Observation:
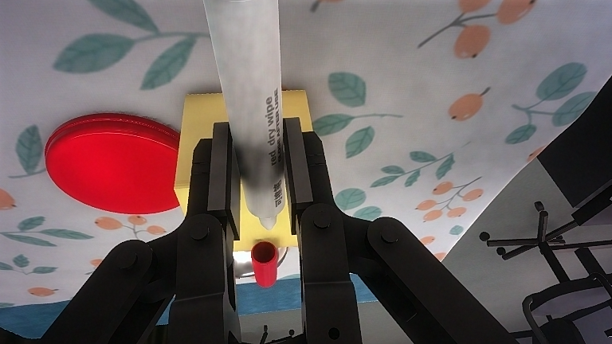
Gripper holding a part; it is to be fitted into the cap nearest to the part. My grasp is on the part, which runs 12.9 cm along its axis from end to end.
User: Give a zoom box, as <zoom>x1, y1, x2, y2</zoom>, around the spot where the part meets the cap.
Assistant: <zoom>210, 170, 330, 290</zoom>
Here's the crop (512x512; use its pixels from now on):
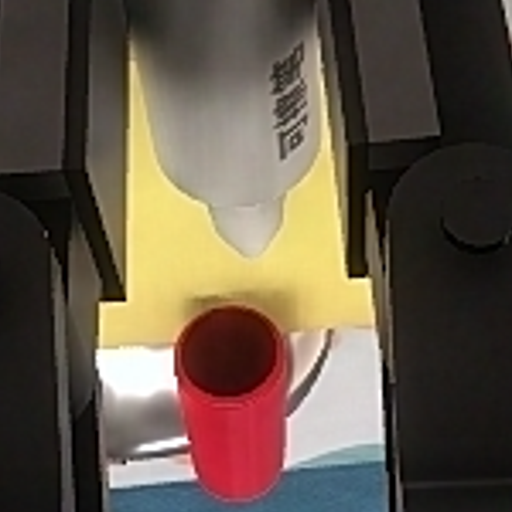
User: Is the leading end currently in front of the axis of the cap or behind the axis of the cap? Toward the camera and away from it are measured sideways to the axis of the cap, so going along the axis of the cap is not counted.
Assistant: in front
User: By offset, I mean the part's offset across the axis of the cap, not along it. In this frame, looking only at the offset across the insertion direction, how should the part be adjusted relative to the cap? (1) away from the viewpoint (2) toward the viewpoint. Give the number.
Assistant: 1
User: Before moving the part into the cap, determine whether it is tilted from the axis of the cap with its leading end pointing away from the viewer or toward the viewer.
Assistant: away
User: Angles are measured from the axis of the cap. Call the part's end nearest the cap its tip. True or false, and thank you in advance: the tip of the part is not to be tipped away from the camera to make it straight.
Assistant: True
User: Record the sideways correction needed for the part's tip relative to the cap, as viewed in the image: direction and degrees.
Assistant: Left, 2°
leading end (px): (252, 248)
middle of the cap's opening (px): (229, 352)
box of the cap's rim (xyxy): [181, 309, 276, 396]
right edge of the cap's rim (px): (277, 347)
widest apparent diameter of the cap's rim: 97 px
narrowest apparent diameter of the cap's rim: 87 px
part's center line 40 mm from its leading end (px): (229, 60)
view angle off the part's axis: 27°
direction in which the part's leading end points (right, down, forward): [-0.03, 0.59, 0.81]
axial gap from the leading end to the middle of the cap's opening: 34.2 mm
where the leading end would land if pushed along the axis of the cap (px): (259, 373)
